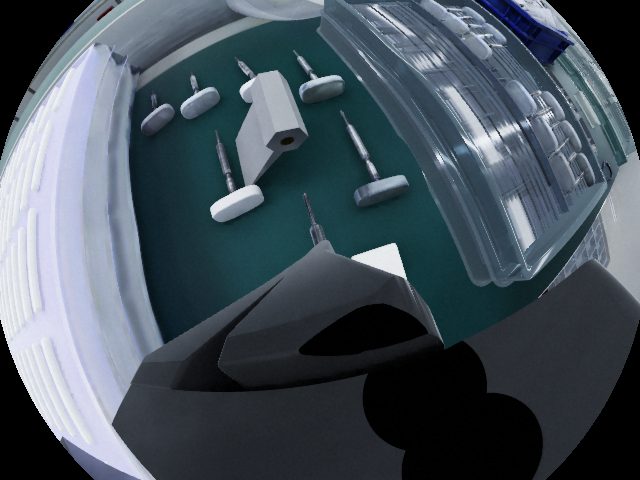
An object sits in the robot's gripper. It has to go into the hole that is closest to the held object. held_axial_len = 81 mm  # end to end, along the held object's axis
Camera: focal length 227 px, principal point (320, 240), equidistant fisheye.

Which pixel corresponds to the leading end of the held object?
(304, 193)
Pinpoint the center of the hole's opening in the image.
(287, 141)
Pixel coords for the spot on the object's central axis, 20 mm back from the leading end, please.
(316, 229)
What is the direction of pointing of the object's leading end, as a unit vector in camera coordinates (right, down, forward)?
[-0.29, -0.90, 0.31]
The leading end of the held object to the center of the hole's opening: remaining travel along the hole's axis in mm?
30.1 mm
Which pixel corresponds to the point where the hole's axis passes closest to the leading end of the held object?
(303, 191)
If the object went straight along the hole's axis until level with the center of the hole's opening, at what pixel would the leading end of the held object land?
(288, 144)
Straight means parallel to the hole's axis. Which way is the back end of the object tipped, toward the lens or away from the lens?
Toward the lens
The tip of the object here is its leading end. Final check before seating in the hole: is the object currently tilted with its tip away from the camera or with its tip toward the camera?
It is tilted with its tip 12° away from the camera.
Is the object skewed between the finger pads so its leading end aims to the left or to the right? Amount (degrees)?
0 deg
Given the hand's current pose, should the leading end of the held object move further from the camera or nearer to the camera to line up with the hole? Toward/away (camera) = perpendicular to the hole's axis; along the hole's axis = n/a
Nearer
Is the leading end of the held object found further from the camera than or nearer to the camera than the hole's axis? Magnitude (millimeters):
Further, 3.5 mm
